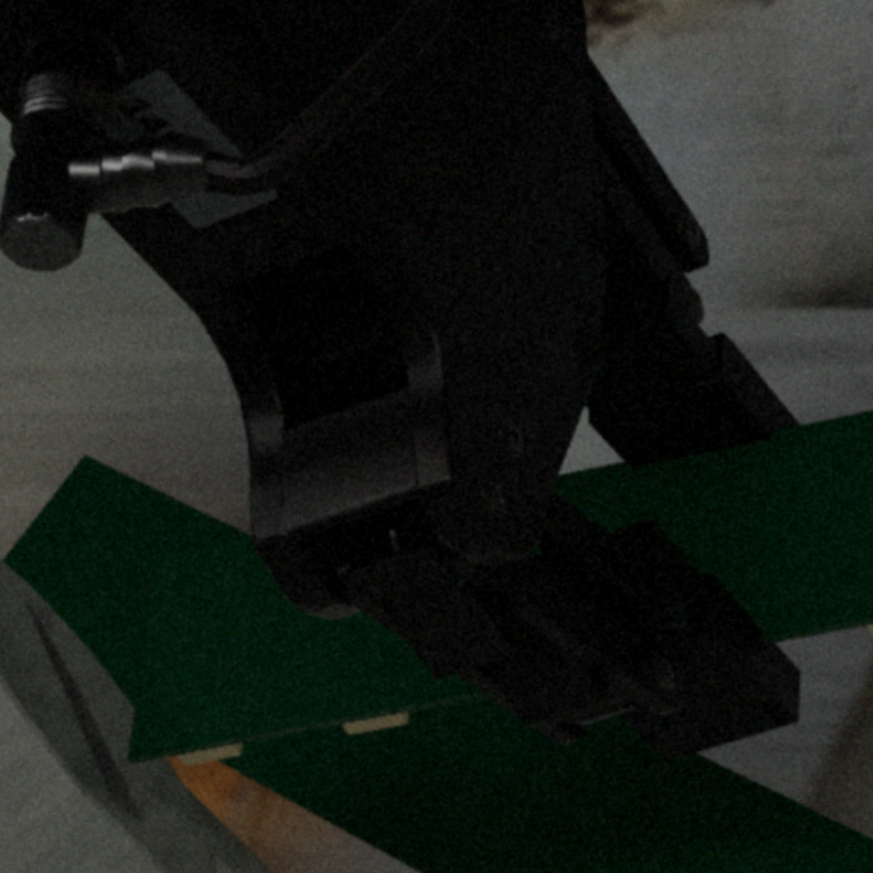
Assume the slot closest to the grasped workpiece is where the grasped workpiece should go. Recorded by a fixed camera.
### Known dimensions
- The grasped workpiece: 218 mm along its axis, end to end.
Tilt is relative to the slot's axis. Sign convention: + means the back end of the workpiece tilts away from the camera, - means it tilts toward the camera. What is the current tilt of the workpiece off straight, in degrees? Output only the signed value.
-17
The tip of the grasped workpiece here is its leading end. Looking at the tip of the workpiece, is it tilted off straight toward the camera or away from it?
Away
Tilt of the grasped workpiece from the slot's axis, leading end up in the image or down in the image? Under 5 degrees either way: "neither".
Up
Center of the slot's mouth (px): (82, 709)
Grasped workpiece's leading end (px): (146, 663)
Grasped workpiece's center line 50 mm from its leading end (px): (523, 589)
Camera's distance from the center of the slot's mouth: 55.1 cm
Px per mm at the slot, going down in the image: 8.2
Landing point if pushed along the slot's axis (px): (83, 711)
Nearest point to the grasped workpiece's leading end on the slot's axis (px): (146, 662)
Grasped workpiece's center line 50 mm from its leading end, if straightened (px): (472, 418)
